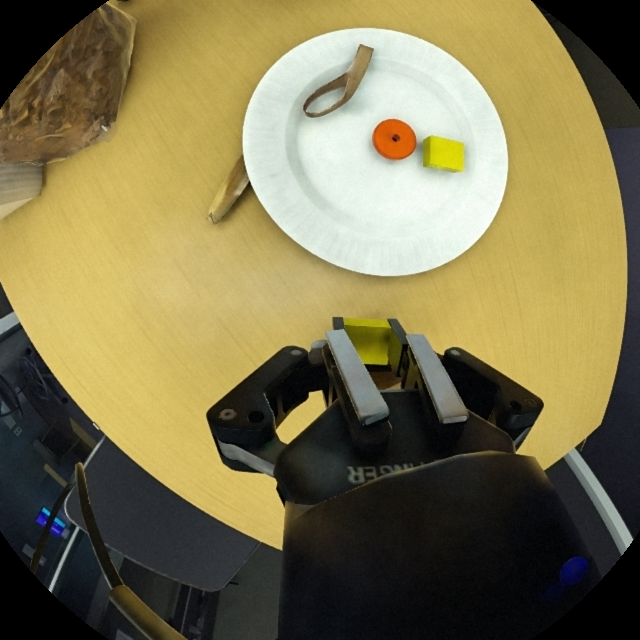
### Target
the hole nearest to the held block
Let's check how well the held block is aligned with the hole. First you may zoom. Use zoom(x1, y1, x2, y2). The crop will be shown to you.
zoom(320, 290, 450, 420)
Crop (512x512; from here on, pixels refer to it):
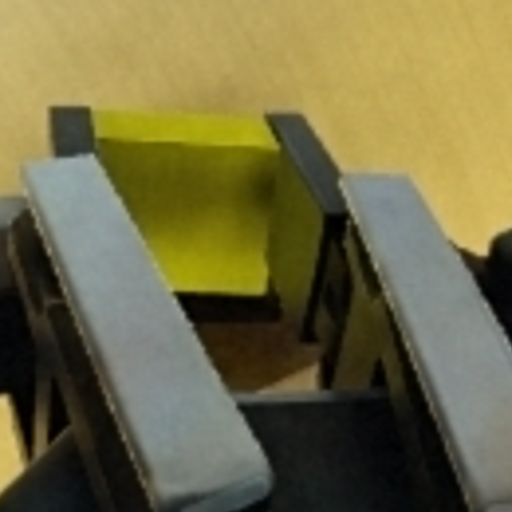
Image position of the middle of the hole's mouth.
(204, 300)
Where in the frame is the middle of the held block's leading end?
(169, 273)
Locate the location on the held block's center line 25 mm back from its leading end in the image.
(182, 138)
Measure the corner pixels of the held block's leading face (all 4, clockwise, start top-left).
(76, 249), (257, 258), (265, 296), (74, 287)
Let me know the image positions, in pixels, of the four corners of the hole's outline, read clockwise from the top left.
(105, 279), (287, 277), (306, 320), (113, 324)
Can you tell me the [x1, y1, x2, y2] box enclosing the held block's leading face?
[74, 249, 265, 296]
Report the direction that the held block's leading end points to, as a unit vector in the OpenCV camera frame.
[-0.02, 0.92, 0.39]
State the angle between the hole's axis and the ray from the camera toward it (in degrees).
57 degrees
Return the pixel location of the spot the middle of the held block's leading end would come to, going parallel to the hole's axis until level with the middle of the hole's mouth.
(166, 299)
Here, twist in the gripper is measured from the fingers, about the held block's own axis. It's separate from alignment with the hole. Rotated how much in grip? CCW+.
-6°
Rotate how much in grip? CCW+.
+6°
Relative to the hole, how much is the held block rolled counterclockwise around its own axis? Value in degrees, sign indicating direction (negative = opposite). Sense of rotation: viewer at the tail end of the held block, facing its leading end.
-6
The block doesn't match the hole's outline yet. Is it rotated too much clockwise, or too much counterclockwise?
It's rotated too much clockwise.
